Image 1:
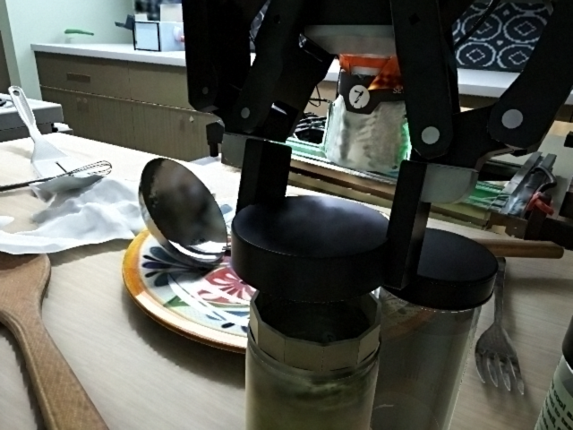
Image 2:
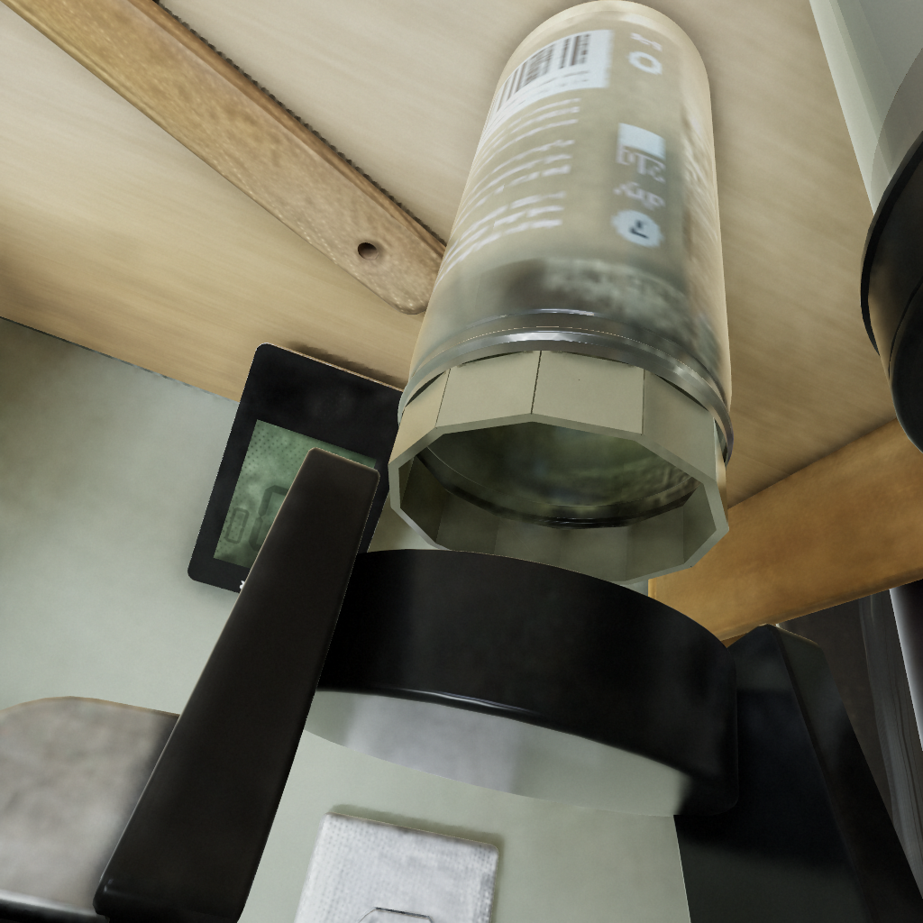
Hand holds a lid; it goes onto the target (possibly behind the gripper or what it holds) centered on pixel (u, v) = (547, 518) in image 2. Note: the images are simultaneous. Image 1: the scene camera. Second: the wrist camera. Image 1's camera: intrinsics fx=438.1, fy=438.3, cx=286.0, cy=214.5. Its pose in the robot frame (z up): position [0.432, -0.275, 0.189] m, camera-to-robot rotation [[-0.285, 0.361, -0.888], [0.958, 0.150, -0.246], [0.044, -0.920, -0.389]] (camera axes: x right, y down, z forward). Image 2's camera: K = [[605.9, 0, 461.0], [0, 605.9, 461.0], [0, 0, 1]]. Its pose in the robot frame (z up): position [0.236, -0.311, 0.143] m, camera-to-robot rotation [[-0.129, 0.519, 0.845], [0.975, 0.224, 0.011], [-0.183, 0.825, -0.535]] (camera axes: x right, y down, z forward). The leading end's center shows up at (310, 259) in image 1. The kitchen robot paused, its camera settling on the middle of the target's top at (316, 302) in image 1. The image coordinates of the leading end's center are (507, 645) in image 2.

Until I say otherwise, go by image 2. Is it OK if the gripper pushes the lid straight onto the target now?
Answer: Not yet. Shift the lid 3.0 mm right and 1.7 mm to the near side. Then push it straight on.
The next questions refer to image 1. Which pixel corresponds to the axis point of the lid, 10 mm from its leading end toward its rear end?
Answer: (311, 230)
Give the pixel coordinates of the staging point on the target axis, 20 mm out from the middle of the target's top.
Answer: (320, 250)
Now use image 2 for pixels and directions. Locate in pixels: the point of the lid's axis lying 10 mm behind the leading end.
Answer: (492, 732)
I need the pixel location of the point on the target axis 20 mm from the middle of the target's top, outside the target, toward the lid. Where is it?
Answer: (529, 668)
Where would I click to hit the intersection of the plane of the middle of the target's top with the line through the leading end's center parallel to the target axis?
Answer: (525, 520)
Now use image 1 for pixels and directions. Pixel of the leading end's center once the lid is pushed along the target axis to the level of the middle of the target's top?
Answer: (307, 304)
